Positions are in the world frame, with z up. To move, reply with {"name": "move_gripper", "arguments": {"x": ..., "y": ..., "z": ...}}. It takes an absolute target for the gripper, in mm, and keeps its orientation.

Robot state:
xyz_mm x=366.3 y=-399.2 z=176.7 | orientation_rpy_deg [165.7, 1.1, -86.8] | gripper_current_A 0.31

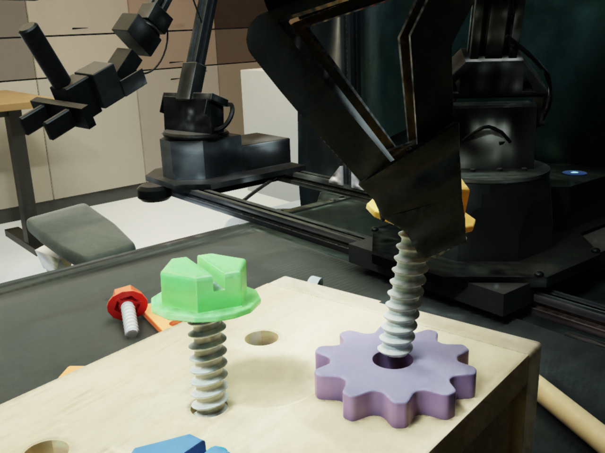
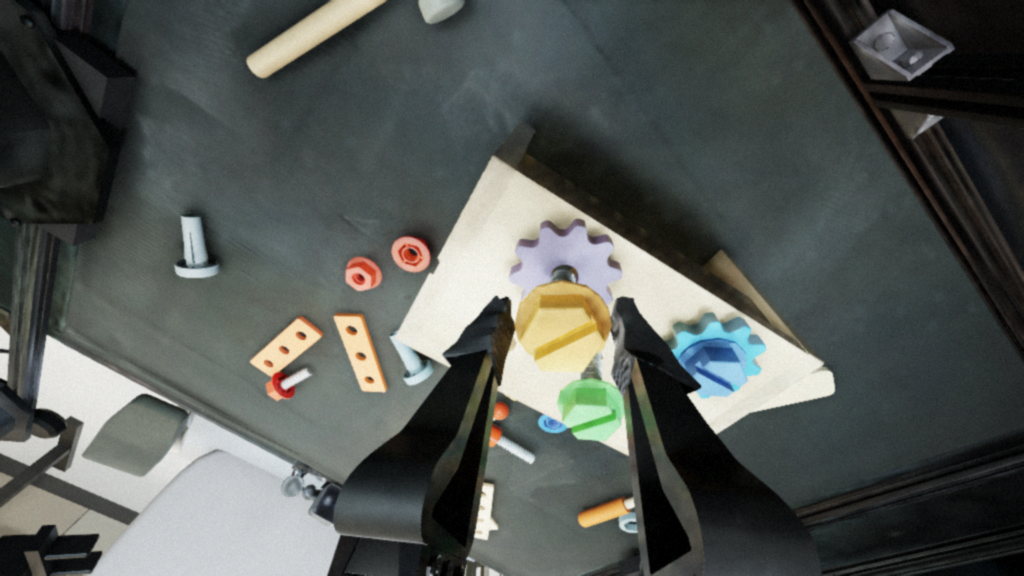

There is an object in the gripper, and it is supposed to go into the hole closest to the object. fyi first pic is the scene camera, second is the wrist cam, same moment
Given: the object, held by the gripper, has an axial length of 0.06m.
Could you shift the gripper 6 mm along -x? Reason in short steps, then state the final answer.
Now at x=366.3 y=-399.2 z=176.7
Move by x=-6.0 y=0.0 z=0.0
x: 366.3 - 6.0 = 360.3
y: -399.2 + 0.0 = -399.2
z: 176.7 + 0.0 = 176.7
So: {"name": "move_gripper", "arguments": {"x": 360.3, "y": -399.2, "z": 176.7}}
